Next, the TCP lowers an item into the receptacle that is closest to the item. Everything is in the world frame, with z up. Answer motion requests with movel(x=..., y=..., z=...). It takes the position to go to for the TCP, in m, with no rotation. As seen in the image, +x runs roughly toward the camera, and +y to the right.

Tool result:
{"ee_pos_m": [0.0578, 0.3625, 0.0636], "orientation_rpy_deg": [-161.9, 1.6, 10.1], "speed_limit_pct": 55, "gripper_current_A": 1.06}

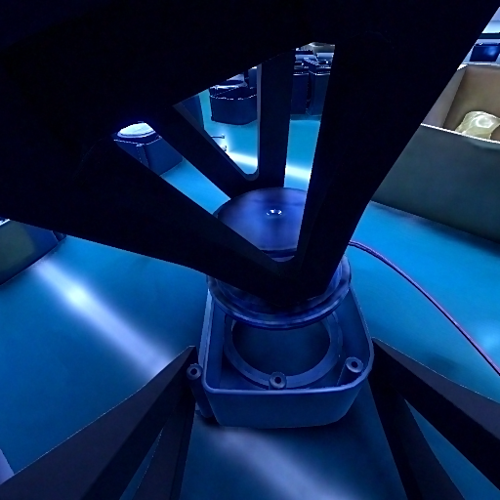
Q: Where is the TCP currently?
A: [0.0578, 0.3625, 0.0636]

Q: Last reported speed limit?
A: 55%

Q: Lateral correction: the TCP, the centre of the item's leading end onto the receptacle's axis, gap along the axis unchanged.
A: movel(x=0.0567, y=0.3652, z=0.0636)
